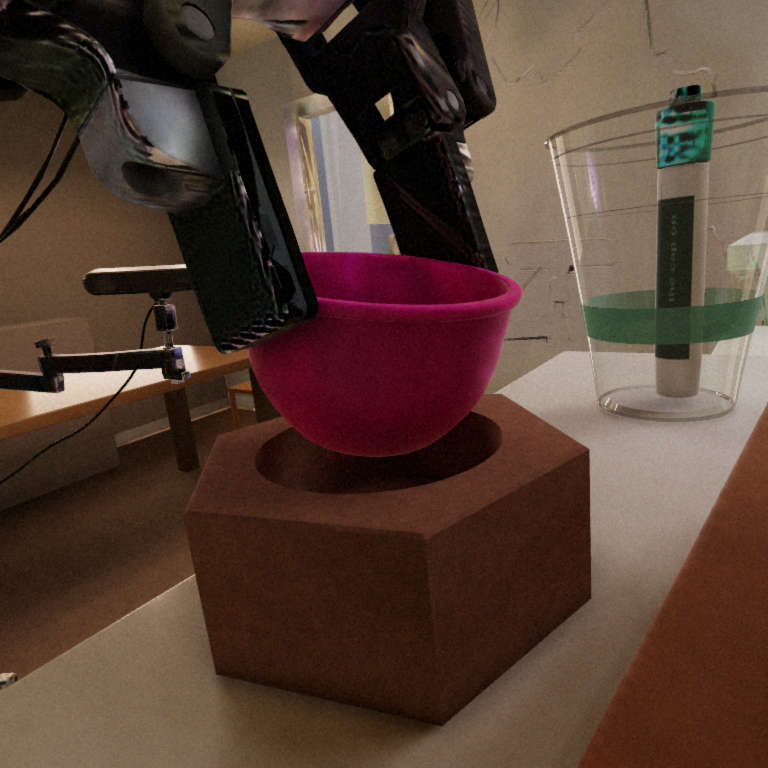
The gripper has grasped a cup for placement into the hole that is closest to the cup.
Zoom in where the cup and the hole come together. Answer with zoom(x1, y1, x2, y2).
zoom(130, 180, 560, 610)
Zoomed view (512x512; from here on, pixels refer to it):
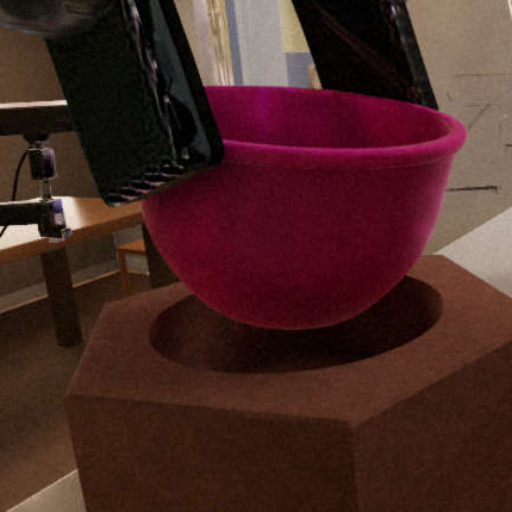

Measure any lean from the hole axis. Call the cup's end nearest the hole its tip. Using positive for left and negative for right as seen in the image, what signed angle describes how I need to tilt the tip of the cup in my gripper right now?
-9°
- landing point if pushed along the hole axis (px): (286, 305)
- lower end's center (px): (284, 288)
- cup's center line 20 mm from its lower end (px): (290, 190)

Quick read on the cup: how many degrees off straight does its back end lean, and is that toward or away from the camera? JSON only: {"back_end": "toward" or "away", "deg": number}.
{"back_end": "toward", "deg": 9}

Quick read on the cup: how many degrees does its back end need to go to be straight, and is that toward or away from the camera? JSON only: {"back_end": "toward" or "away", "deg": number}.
{"back_end": "away", "deg": 9}
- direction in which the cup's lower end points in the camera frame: [-0.07, 0.93, 0.37]
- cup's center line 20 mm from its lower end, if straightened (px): (272, 187)
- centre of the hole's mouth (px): (295, 309)

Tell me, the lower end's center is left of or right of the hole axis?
left

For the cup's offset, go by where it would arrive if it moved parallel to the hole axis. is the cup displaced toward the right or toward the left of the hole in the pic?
toward the left

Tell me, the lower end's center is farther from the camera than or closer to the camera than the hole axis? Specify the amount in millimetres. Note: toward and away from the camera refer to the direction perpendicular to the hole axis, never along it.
3 mm farther

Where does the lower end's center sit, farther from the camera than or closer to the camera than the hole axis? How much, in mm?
3 mm farther
